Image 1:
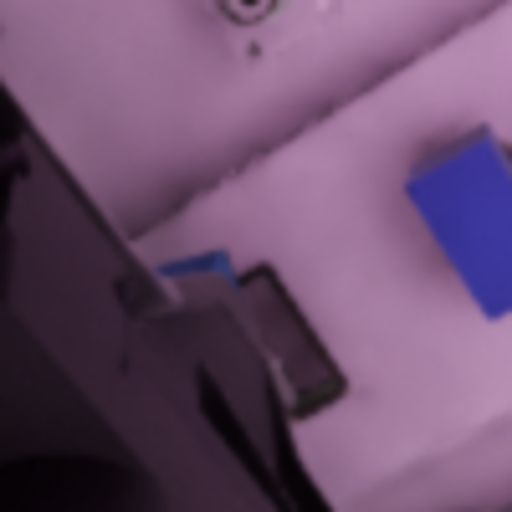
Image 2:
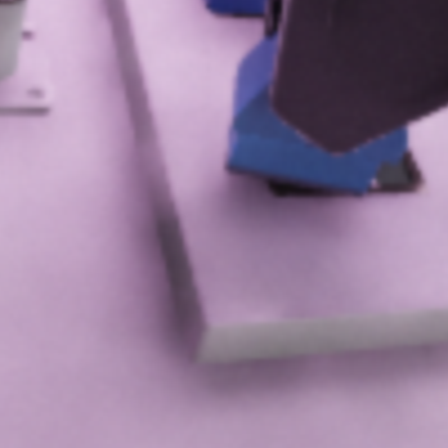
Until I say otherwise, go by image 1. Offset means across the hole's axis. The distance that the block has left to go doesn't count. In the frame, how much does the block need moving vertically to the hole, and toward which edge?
5.3 mm, toward the bottom edge
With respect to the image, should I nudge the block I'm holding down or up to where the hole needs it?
down
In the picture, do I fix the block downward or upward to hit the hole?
Fix it downward in the picture.
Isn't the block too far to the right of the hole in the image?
No
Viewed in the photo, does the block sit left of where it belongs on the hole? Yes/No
Yes
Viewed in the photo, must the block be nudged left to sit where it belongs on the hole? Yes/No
No
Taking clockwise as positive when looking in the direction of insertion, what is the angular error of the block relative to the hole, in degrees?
15°
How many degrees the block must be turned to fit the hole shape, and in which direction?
15° counterclockwise
